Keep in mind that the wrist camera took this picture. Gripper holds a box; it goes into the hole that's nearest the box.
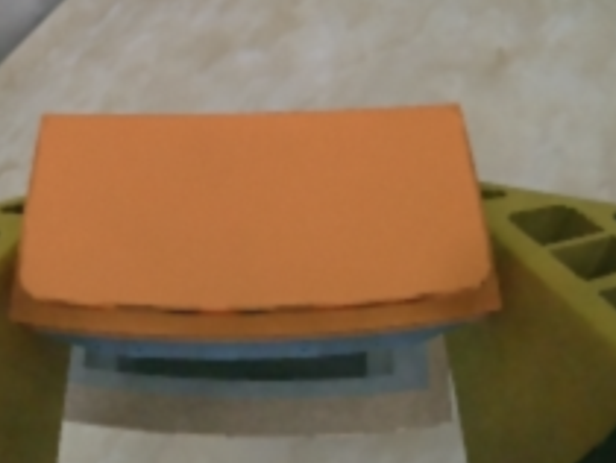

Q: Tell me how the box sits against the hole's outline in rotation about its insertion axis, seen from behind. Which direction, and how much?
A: Counterclockwise, 2 degrees

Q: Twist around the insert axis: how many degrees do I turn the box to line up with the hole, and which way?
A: 2°, clockwise

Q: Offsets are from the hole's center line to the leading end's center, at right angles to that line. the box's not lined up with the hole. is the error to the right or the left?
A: to the right

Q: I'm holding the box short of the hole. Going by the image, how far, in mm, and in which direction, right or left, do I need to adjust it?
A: 3 mm, left

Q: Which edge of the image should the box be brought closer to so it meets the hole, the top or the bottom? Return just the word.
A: bottom
